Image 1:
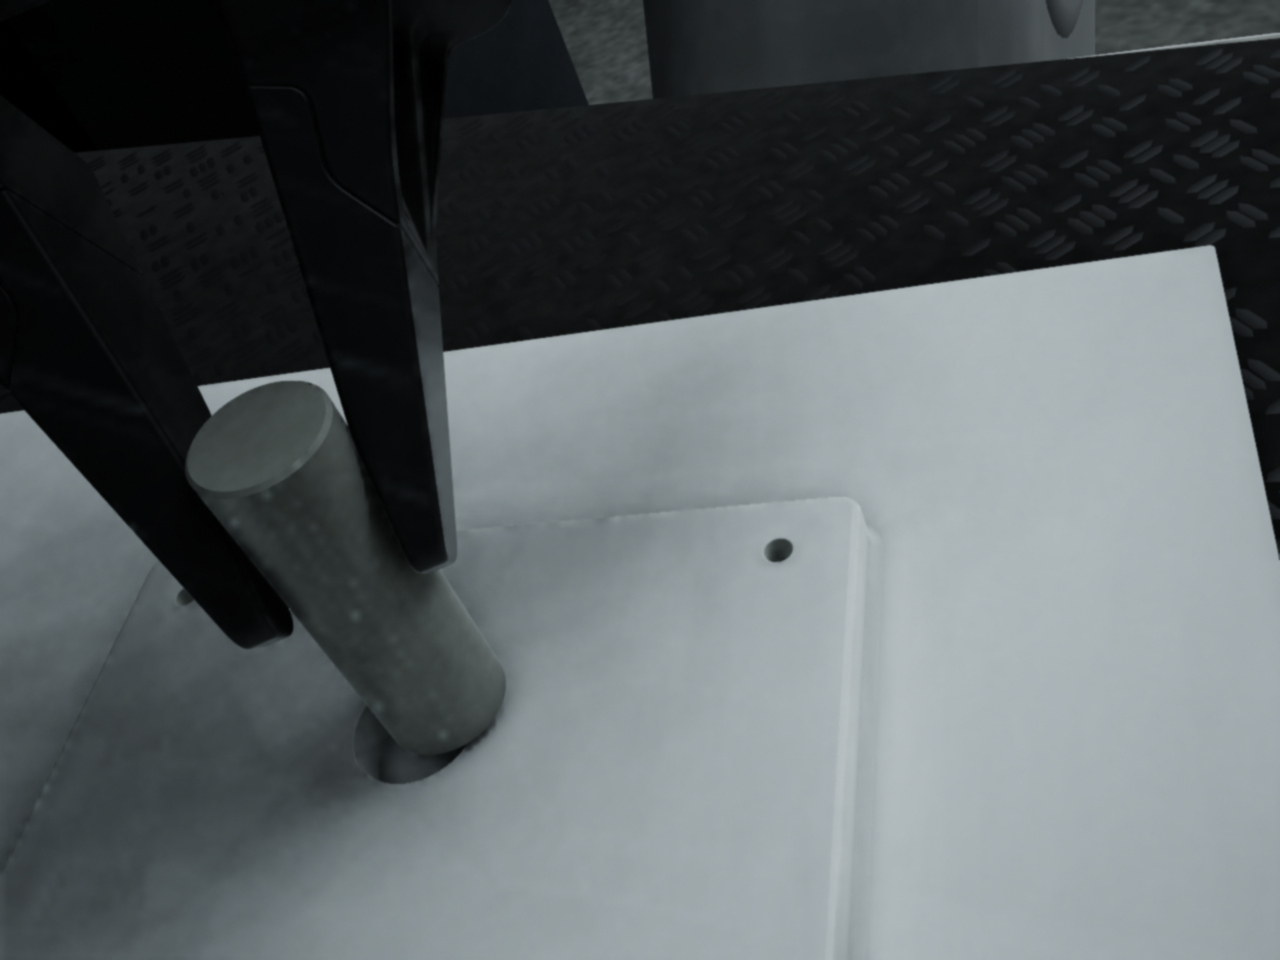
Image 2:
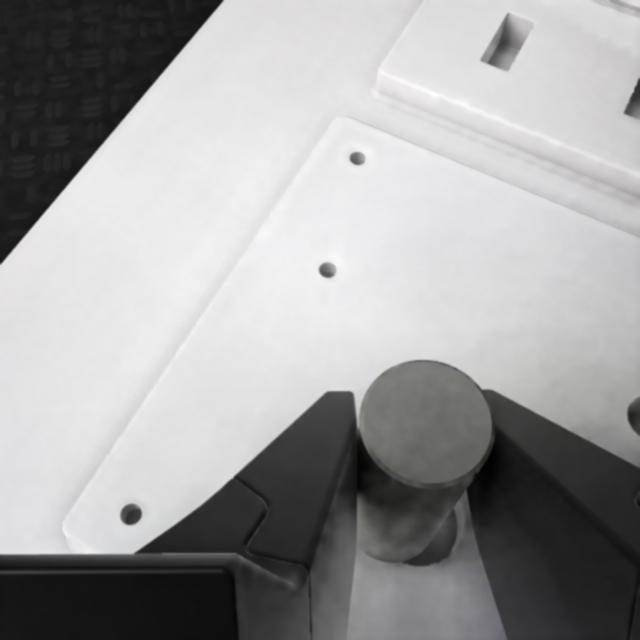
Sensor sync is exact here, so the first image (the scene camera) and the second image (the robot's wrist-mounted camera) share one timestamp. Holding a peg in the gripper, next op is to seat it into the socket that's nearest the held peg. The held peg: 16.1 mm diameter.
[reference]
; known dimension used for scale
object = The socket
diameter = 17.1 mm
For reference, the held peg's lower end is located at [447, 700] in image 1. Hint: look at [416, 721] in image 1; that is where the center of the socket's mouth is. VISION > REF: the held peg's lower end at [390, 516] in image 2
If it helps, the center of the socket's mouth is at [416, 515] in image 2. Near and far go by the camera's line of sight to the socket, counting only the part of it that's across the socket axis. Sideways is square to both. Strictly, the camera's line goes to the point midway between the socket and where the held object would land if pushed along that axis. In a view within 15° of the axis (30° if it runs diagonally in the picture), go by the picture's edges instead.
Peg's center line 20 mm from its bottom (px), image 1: [380, 607]
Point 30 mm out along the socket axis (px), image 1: [302, 578]
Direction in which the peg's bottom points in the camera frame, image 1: [0.28, 0.65, 0.70]
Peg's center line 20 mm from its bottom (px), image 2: [402, 486]
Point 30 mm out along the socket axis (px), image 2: [445, 470]
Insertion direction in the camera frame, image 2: [-0.02, 0.45, 0.89]
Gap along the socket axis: 1 mm
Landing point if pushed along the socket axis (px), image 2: [390, 517]
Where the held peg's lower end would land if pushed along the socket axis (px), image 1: [450, 703]
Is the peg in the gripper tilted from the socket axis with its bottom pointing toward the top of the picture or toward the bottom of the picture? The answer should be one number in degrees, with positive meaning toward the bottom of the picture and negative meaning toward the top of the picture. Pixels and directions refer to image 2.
+1
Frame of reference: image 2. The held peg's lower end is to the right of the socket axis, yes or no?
No
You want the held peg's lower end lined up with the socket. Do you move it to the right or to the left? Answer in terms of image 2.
Right
